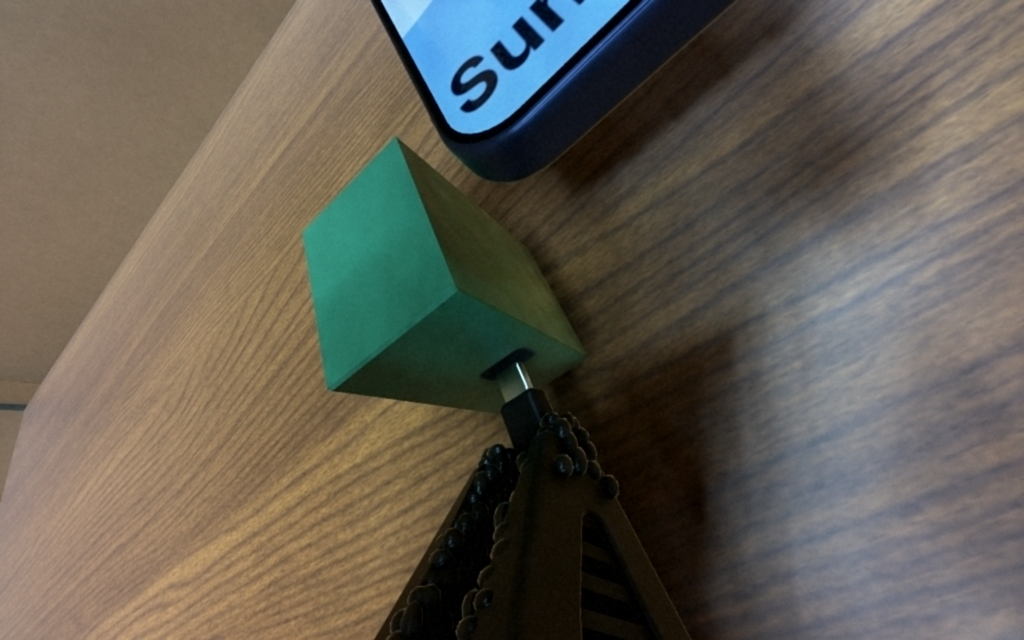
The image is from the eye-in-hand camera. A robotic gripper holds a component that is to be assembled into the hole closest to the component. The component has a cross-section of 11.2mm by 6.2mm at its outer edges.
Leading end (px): (508, 367)
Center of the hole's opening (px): (507, 364)
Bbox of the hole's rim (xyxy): [478, 347, 536, 380]
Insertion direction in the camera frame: [-0.37, -0.79, 0.50]
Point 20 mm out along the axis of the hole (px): (541, 443)
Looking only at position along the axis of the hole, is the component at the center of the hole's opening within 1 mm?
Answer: Yes
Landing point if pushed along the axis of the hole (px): (507, 365)
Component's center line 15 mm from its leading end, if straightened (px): (532, 425)
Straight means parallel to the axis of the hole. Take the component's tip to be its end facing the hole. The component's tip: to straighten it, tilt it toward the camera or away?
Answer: Away, by 5°.
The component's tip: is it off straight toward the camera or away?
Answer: Toward, by 5°.
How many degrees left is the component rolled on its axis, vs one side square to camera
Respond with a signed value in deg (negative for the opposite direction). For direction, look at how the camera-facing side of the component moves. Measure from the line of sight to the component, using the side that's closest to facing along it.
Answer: 36
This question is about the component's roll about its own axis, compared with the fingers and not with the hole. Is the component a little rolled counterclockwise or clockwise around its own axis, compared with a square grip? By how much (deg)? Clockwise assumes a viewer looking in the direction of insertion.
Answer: Clockwise, 1 degree
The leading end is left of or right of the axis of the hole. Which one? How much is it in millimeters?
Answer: 0 mm
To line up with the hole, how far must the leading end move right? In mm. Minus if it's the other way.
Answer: 0
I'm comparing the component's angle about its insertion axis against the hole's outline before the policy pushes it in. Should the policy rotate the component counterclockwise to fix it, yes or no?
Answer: No.
